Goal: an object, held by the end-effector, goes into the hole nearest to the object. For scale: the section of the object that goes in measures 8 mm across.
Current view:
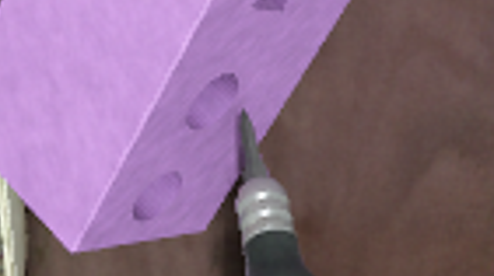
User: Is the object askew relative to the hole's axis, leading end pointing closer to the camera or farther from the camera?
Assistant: Farther
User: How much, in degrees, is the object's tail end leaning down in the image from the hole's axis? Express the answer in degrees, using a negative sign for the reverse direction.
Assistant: 26
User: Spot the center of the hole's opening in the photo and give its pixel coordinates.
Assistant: (212, 102)
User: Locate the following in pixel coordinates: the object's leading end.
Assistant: (243, 110)
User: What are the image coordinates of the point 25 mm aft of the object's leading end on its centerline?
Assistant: (270, 245)
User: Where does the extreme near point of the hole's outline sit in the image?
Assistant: (200, 90)
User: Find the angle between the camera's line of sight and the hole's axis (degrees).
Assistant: 62 deg
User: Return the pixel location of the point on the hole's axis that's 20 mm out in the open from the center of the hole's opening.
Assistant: (298, 187)
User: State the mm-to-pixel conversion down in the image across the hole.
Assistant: 6.5
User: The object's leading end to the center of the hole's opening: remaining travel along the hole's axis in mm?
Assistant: 4.6 mm
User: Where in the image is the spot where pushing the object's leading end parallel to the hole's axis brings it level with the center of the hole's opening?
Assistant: (224, 91)
